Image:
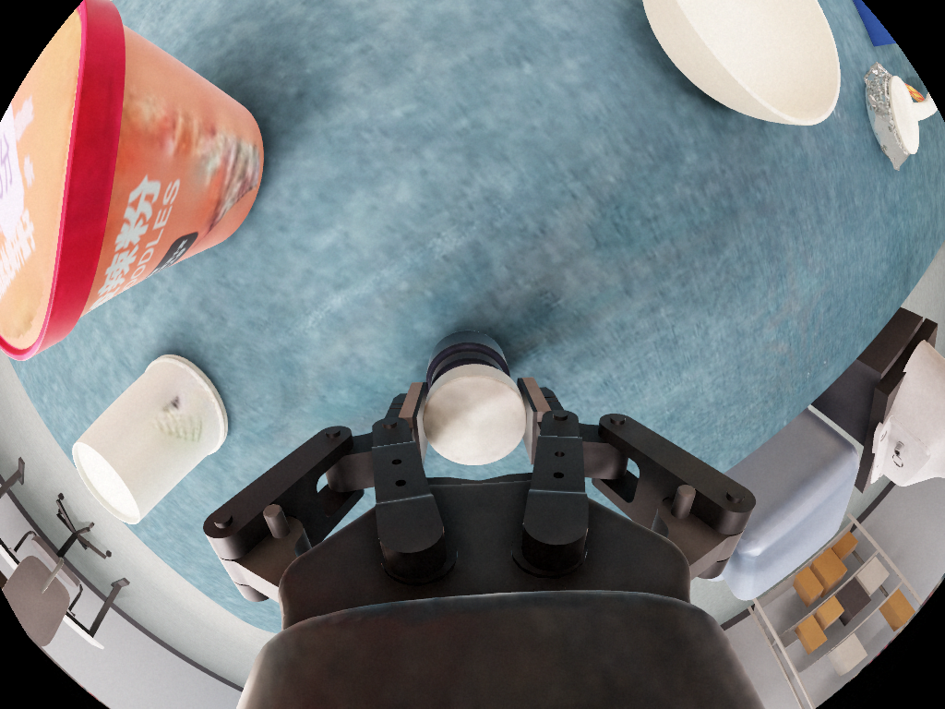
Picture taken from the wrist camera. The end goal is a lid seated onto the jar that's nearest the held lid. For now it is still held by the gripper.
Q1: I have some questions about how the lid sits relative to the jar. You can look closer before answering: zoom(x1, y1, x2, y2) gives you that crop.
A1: zoom(410, 320, 550, 460)
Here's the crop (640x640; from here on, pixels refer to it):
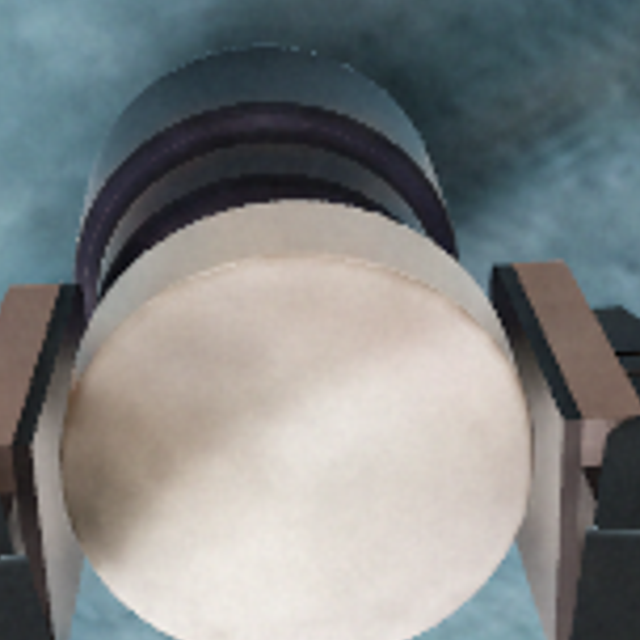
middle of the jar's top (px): (272, 347)
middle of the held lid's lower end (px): (293, 406)
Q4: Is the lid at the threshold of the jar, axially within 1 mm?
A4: no
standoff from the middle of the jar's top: 1.11 cm
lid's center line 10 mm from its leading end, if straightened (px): (299, 467)
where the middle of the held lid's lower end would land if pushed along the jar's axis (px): (288, 346)
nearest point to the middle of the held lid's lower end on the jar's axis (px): (276, 407)
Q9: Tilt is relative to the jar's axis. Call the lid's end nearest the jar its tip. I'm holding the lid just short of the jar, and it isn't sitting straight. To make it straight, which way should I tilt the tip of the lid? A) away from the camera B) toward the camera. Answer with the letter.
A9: B
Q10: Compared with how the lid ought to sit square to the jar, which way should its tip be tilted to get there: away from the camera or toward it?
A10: Toward it
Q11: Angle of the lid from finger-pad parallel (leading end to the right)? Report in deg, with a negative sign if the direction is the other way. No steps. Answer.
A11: -0.1
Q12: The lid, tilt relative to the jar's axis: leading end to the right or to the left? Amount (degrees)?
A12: right, 0.9°
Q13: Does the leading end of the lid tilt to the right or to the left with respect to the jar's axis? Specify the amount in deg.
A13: right, 0.9°
